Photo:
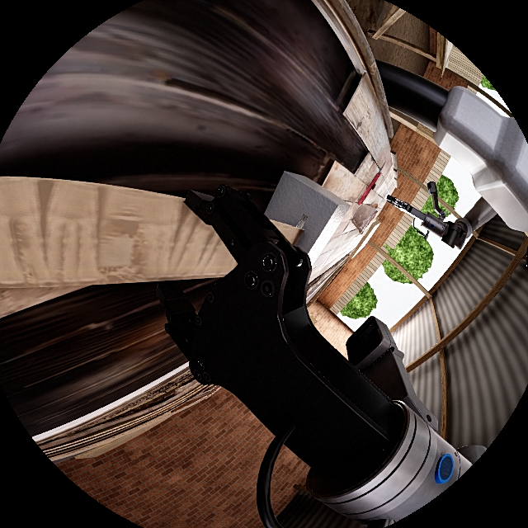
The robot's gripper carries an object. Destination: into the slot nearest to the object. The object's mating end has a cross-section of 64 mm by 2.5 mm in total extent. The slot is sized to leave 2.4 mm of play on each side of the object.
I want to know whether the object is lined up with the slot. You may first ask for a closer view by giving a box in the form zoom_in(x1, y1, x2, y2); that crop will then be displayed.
zoom_in(70, 140, 390, 460)
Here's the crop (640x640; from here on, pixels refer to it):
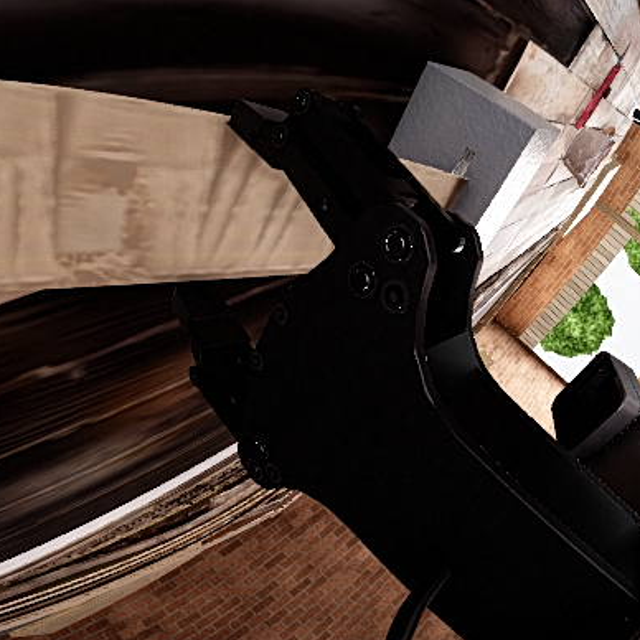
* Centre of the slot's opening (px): [445, 196]
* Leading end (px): [440, 223]
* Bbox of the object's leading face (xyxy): [413, 178, 469, 265]
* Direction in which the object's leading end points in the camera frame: [0.61, -0.01, 0.79]
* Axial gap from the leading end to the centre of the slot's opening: 10.9 mm
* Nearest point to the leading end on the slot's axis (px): [436, 198]
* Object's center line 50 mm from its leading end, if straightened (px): [390, 242]
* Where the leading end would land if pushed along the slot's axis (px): [449, 219]
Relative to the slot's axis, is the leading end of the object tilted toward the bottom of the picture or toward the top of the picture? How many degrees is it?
Down, 13 degrees
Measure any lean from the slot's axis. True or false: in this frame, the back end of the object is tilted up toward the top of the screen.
True
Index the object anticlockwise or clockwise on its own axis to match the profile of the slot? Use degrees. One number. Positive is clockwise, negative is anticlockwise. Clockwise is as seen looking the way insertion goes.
3
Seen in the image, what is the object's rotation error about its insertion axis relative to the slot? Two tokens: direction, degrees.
anticlockwise 3
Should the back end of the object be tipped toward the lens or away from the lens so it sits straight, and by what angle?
Away from the lens, 4°
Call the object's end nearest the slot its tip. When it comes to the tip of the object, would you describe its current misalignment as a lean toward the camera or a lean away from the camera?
Away
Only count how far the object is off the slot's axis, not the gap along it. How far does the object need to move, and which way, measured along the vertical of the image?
15.0 mm toward the top
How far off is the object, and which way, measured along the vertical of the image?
15.0 mm toward the bottom
